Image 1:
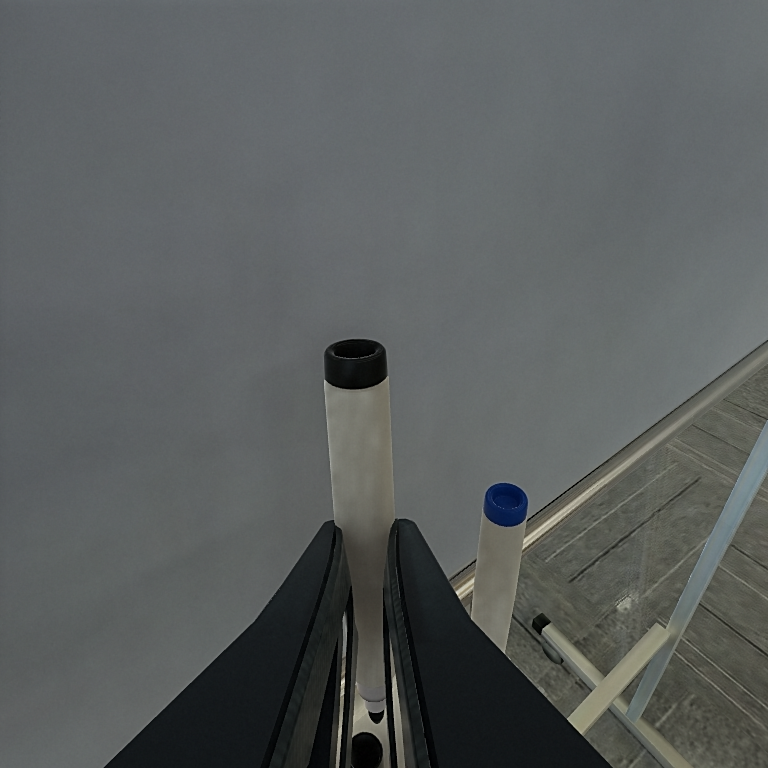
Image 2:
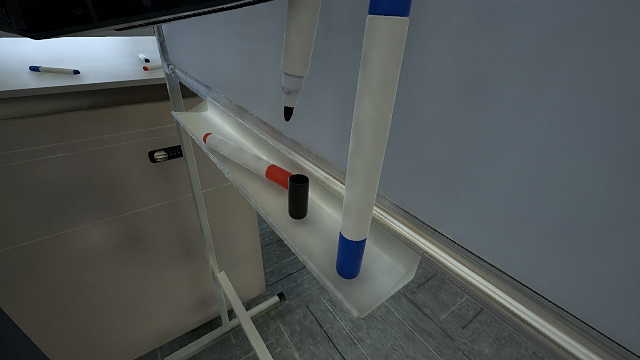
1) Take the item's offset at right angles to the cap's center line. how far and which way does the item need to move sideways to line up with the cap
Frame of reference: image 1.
4.1 mm left
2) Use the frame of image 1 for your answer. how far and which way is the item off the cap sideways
4.1 mm right
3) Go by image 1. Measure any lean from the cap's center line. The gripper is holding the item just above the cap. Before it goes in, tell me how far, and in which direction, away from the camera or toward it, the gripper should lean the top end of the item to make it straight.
10 degrees, toward the camera
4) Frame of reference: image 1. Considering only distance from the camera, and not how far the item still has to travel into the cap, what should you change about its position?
Move it farther from the camera
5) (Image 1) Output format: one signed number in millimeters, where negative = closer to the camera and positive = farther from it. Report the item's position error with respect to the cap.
-5.2
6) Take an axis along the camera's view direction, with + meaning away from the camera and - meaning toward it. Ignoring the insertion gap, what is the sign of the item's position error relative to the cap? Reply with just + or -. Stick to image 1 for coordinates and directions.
-
